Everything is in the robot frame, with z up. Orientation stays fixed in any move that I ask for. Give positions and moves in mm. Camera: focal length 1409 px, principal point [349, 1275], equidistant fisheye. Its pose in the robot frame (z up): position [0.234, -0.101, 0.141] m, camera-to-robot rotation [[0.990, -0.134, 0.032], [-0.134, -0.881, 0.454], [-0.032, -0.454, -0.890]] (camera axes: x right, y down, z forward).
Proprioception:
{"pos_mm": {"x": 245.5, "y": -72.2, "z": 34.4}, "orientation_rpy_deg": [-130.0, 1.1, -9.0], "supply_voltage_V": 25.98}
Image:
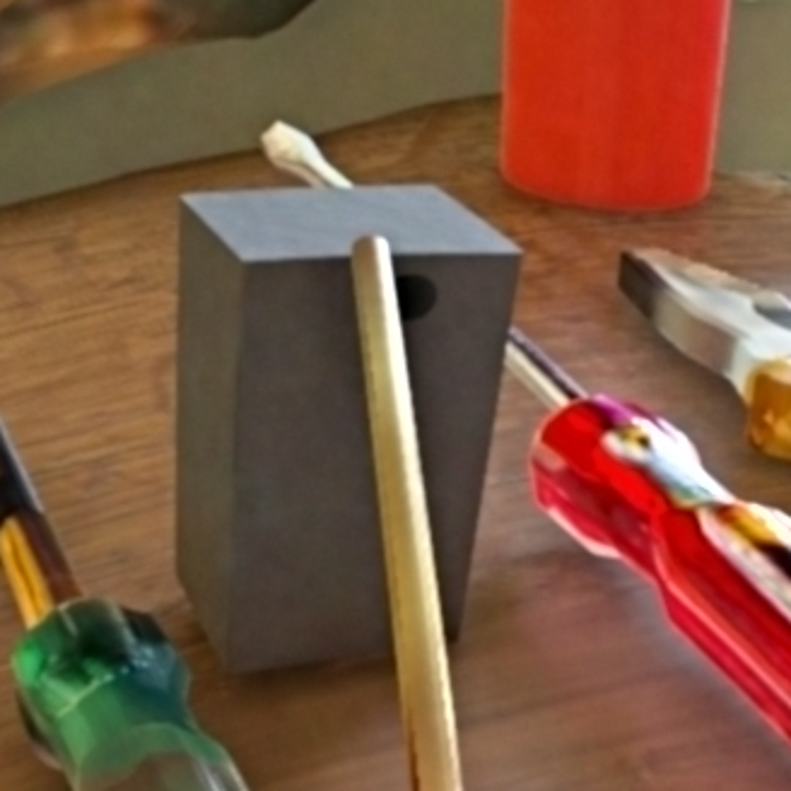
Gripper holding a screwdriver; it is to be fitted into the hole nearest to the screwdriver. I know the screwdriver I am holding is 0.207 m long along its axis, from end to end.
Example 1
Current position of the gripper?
{"x": 245.5, "y": -72.2, "z": 34.4}
